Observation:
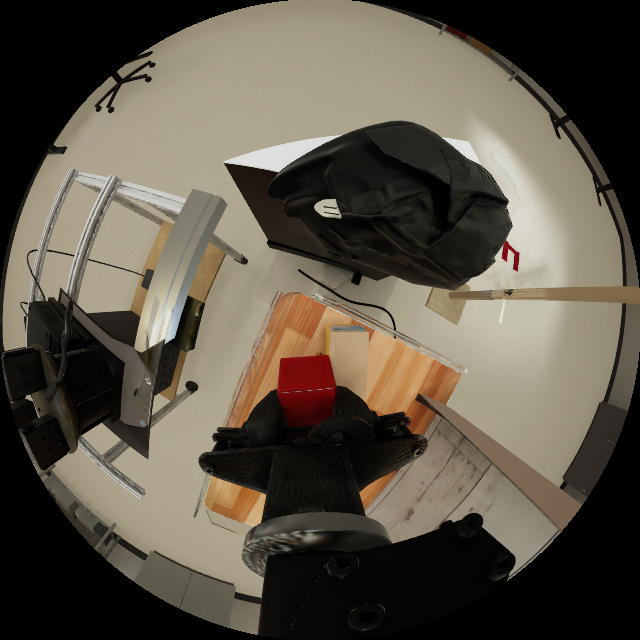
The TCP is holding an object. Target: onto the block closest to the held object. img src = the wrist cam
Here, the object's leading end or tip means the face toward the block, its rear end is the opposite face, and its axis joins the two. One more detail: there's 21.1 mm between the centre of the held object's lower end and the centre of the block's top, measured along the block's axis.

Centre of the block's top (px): x=349, y=370
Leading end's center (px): x=308, y=390
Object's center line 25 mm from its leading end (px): x=310, y=419
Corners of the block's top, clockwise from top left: x=331, y=331, x=369, y=331, x=365, y=403, x=330, y=405
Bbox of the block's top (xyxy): [330, 331, 369, 405]
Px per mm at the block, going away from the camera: 1.2
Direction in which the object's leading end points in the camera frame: [-0.08, -0.45, 0.89]
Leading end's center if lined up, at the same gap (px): x=355, y=378
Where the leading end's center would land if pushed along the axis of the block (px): x=308, y=380
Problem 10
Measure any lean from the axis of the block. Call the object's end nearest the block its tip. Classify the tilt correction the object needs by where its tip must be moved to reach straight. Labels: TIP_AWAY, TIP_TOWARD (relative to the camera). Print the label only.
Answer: TIP_AWAY
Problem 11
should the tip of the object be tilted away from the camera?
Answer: yes
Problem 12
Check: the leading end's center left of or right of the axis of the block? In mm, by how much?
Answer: Left, 33.2 mm
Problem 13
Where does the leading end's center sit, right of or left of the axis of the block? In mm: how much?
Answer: Left, 33.2 mm
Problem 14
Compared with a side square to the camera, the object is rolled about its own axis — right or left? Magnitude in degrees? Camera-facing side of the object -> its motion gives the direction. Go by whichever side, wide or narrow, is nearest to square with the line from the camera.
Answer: Left, 2 degrees
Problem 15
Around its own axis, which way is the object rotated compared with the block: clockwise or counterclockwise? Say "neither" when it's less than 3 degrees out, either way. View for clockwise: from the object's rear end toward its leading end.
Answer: Counterclockwise
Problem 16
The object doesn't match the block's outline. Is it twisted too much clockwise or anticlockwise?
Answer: anticlockwise
